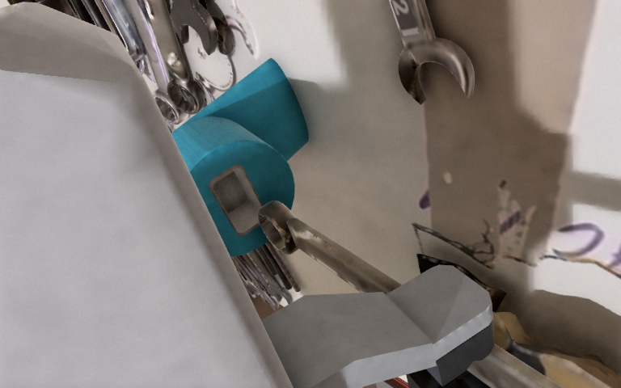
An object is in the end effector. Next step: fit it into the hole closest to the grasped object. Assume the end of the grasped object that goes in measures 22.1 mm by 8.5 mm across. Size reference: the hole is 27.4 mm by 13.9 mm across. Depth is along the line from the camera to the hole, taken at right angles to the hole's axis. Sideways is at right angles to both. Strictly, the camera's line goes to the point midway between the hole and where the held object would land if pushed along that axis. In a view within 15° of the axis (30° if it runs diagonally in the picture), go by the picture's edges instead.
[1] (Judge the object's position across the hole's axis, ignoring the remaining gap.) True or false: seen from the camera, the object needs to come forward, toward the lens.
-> True
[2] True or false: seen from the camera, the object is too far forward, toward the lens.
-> False
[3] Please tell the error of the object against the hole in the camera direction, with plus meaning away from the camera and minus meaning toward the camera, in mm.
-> +13.8 mm
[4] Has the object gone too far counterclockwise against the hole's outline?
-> No
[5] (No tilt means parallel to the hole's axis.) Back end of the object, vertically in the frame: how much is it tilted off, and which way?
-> 7°, up
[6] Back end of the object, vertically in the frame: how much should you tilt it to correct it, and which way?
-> 7°, down
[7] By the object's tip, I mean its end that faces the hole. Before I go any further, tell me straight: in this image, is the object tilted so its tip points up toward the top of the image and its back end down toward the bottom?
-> No
